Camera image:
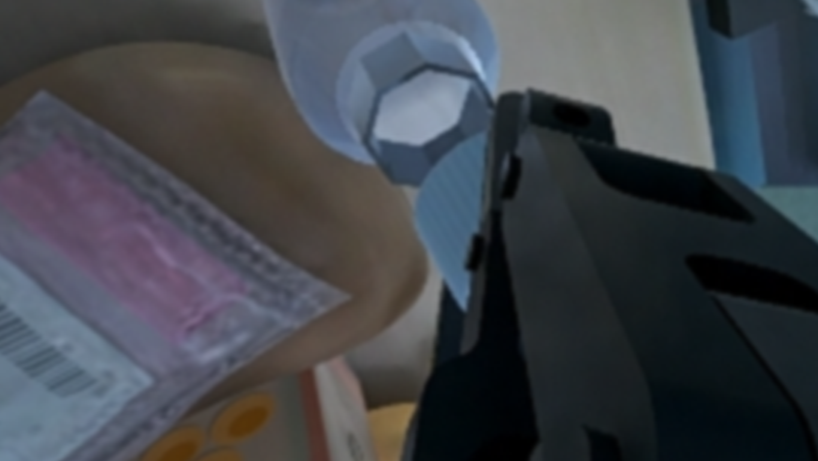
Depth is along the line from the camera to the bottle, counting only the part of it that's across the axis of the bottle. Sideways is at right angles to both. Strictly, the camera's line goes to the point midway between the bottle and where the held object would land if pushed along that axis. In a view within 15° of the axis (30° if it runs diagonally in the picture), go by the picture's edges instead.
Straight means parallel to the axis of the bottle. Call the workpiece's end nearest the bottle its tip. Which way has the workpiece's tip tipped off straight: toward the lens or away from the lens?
Toward the lens, by 16.0°.

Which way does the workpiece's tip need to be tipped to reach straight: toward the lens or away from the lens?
Away from the lens, by 16.0°.

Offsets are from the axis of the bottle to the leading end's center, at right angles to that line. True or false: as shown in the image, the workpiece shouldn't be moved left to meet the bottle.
False

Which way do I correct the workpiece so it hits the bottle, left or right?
left

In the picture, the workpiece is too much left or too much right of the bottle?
Too much right

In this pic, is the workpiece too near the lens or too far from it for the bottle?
Too far

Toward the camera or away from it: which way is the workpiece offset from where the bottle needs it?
Away

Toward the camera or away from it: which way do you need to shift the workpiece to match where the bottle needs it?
Toward
